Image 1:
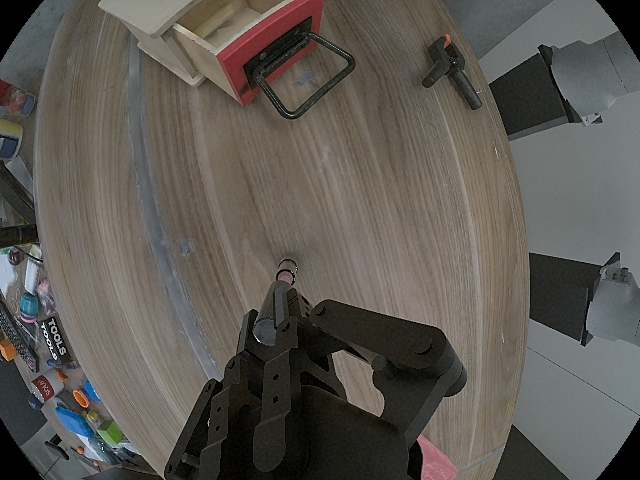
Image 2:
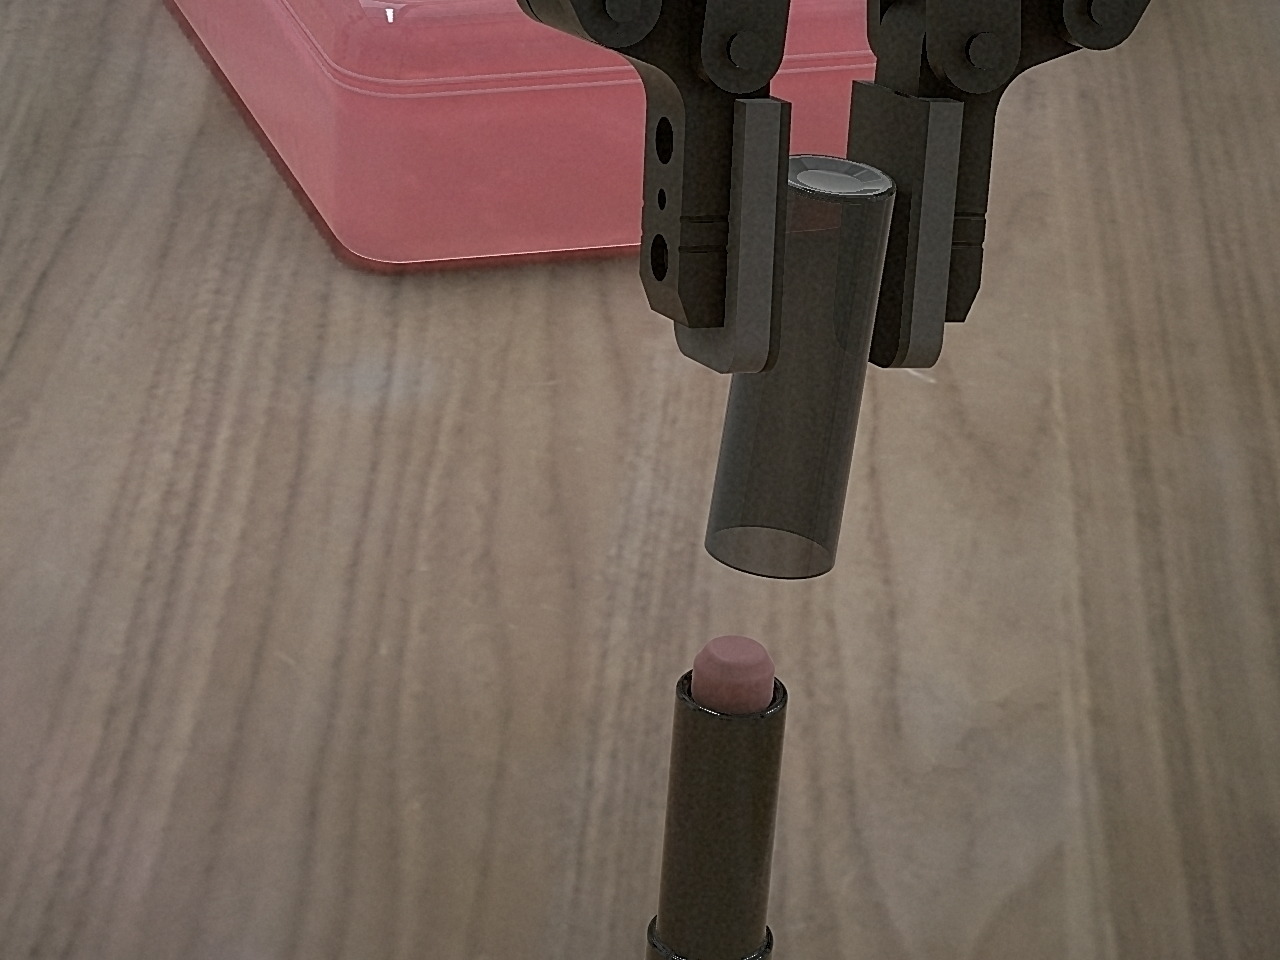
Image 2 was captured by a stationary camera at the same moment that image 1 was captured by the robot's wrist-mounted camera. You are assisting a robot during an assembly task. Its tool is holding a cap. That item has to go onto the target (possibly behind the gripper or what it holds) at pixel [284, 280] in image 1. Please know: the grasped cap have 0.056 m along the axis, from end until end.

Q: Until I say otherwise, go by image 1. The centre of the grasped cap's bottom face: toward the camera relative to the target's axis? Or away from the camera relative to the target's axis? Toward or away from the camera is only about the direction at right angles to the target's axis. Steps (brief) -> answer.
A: Image 1: leading end at [281, 292], target at [284, 280]
Image 2: leading end at [769, 552], target at [735, 647]
Let g be the gap along the axis, d the offset away from image 1's camera, and s the offset to the right in image 1
s ≈ -0.7 mm
In image 1 it looks 8.7 mm out along the axis: 0.25 g + 0.97 d + 0.01 s = 8.7
In image 2 it looks 13.6 mm out along the axis: 0.88 g + 0.41 d + 0.25 s = 13.6
Solving: g = 13.0 mm, d = 5.6 mm
Answer: away
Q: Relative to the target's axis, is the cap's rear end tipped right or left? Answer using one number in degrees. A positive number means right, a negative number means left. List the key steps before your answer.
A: Leading end at [281, 292]
50 mm back along its center line: [271, 326]
If it were straight, that would be at [274, 318]
The difference has a component of 1.0 px left
At about 1.86 px/mm, that's 1.0 / 1.86 = 0.5 mm
Its rear end leans asin(0.5 / 50) = 1° that way, so its leading end points right
Answer: -1
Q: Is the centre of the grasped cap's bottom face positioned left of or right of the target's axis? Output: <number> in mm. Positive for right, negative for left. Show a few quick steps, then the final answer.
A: Leading end at [281, 292], target at [284, 280]
Gap along the axis ≈ 13.1 mm
Pushed straight on, it lands at [282, 287]
Its miss has a component of 1.0 px left
Scale that way ≈ 1.3 px/mm
Offset = 1.0 / 1.3 = 0.8 mm
Answer: -0.8
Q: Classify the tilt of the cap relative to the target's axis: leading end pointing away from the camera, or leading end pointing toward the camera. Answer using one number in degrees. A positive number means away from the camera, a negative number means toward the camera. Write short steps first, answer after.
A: If it were straight, the cap would be seen about 17° from end-on
It's seen about 23° from end-on
Its rear end leans 23 - 17 = 6° away from the camera, so its leading end points toward the camera
Answer: -6
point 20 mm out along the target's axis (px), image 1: [283, 287]
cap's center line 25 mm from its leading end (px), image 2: [796, 388]
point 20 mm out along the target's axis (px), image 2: [747, 521]
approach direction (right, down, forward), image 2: [-0.07, 0.89, 0.45]
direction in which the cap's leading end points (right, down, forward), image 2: [-0.14, 0.92, 0.37]
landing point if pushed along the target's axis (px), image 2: [762, 634]
